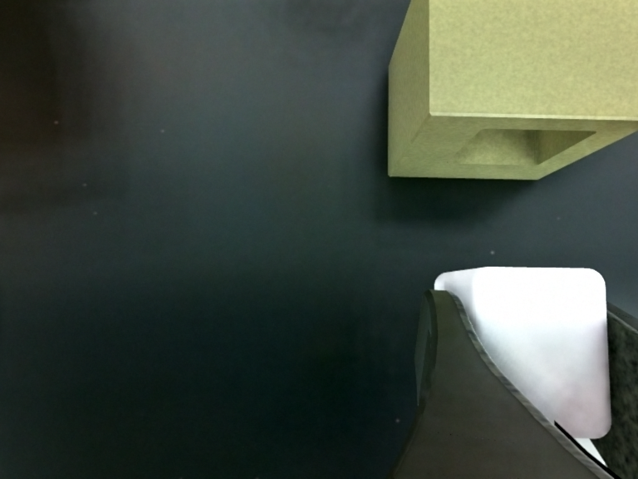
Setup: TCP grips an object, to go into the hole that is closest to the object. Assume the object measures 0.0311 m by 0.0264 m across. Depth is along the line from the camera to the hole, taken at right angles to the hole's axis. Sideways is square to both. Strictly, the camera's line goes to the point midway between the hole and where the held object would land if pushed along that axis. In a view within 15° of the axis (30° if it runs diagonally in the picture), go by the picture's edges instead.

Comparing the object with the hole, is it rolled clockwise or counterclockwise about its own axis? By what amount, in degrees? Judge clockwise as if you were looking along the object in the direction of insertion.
Clockwise, 1°

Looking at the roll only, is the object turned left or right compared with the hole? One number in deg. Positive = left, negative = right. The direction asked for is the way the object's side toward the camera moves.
-1

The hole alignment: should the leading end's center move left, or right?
Right

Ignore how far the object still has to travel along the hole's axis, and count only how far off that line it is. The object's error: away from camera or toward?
Toward the camera.

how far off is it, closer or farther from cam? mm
closer, 23.1 mm

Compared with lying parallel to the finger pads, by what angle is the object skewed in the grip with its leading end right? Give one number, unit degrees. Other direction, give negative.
0

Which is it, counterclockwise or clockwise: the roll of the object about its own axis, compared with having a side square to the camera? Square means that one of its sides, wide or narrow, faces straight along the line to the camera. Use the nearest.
Clockwise
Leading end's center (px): [508, 270]
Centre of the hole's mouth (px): [513, 149]
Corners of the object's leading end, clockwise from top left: [435, 272], [476, 266], [604, 268], [532, 273]
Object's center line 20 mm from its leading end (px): [510, 361]
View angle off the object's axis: 88°
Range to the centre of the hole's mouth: 14.9 cm
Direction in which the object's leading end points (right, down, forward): [0.01, -0.99, 0.10]
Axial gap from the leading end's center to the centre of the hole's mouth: 34.3 mm
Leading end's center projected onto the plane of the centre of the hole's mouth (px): [505, 122]
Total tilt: 0°
